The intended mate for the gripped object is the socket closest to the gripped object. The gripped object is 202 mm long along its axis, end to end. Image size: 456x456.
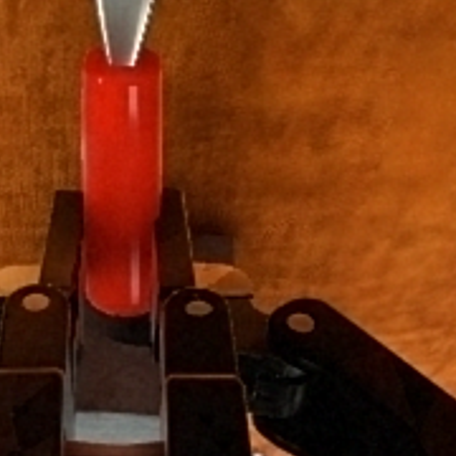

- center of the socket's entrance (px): [140, 326]
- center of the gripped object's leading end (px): [122, 307]
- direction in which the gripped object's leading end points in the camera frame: [-0.04, 0.72, 0.69]
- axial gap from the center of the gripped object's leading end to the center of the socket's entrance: 2.3 mm
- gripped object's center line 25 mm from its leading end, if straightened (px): [121, 252]
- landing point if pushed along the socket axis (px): [122, 311]

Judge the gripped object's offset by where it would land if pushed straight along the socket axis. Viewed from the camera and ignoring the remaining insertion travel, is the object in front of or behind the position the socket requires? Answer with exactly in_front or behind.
behind

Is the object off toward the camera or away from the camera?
away from the camera

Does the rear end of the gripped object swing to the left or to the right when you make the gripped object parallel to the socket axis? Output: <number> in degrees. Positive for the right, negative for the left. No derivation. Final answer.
-0.7

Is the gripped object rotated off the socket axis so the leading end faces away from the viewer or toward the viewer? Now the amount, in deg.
2.2° toward

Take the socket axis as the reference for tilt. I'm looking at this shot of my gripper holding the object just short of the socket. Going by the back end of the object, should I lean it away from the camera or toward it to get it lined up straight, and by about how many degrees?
Toward the camera, 2.2°
